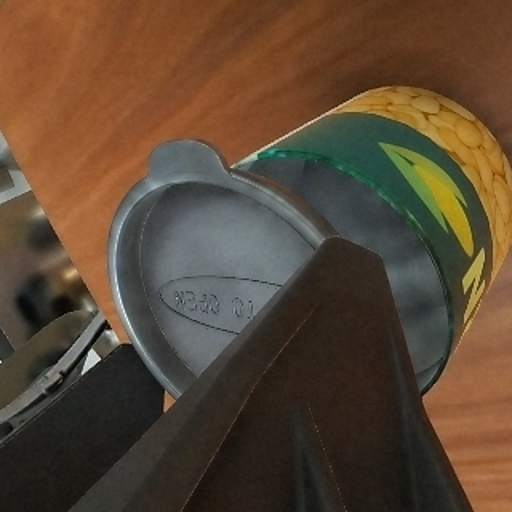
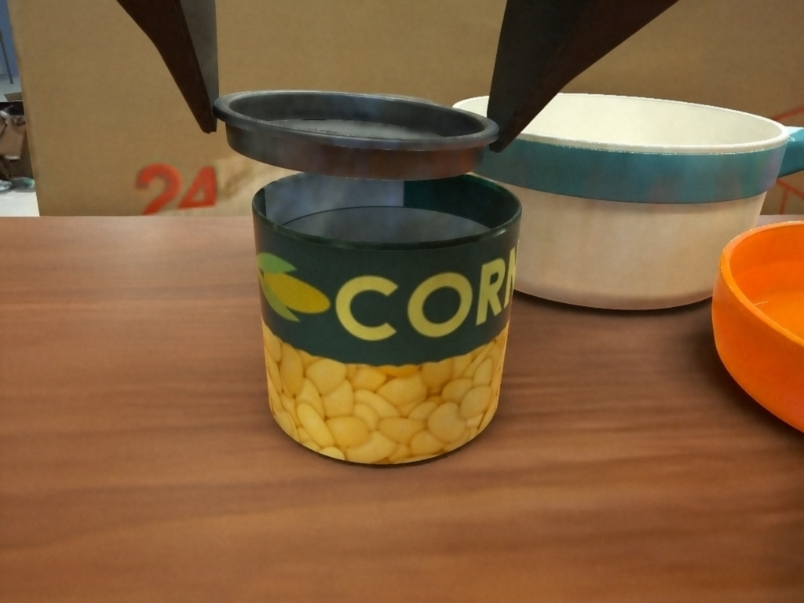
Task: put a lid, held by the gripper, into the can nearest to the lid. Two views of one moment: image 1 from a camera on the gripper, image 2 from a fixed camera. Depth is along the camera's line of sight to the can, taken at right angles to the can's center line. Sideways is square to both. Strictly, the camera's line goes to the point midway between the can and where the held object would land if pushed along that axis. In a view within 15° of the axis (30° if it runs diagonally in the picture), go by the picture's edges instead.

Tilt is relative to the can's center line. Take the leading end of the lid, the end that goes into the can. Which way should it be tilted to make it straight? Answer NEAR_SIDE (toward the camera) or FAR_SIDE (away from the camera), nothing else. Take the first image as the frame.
NEAR_SIDE

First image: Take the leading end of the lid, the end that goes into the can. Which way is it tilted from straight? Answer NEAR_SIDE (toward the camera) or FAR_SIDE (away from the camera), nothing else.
FAR_SIDE

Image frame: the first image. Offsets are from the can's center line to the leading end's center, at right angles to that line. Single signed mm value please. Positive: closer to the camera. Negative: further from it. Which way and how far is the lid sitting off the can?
-5.2

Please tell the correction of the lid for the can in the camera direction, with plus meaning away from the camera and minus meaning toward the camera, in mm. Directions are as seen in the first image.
-5.2 mm

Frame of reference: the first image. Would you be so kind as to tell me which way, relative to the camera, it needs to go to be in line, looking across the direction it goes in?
Toward the camera

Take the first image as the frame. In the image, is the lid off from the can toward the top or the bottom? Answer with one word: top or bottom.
top
